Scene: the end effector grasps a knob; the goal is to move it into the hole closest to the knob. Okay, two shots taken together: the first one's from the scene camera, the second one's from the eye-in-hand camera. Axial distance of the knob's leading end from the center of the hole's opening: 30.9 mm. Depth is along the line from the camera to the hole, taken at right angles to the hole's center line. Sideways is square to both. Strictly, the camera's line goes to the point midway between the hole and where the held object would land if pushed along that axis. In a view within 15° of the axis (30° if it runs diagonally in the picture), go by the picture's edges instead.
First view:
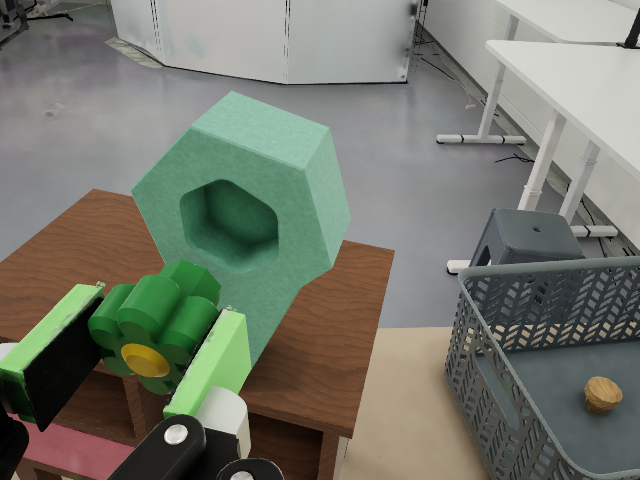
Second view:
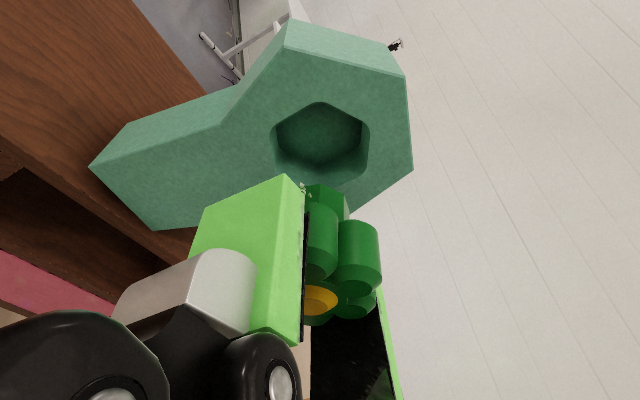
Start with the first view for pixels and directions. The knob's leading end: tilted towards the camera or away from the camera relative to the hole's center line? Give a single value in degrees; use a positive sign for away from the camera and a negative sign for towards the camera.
-5

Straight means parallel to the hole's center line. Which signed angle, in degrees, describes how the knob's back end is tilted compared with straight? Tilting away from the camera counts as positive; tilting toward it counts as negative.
+5°

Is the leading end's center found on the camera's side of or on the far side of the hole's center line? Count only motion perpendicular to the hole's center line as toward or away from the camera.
Far side

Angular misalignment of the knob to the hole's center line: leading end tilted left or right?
Left

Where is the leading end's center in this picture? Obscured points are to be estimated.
(192, 283)

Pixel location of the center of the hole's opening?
(229, 229)

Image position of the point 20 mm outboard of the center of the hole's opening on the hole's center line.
(207, 260)

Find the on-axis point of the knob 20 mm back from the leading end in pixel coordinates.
(164, 329)

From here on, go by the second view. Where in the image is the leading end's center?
(316, 206)

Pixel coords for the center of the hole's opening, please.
(320, 152)

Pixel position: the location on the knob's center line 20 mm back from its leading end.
(312, 259)

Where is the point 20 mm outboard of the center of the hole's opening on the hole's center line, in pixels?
(321, 184)

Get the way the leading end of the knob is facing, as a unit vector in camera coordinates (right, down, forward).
[0.06, -0.72, 0.69]

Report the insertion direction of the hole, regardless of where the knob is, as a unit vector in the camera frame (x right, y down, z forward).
[-0.03, -0.68, 0.73]

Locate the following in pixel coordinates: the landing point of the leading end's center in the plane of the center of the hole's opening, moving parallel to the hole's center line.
(315, 153)

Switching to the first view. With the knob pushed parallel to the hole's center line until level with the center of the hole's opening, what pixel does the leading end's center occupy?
(228, 233)

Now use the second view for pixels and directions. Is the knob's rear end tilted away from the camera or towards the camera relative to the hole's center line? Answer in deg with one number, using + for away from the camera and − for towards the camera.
3

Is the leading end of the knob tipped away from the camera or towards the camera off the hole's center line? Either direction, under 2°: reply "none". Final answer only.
Towards
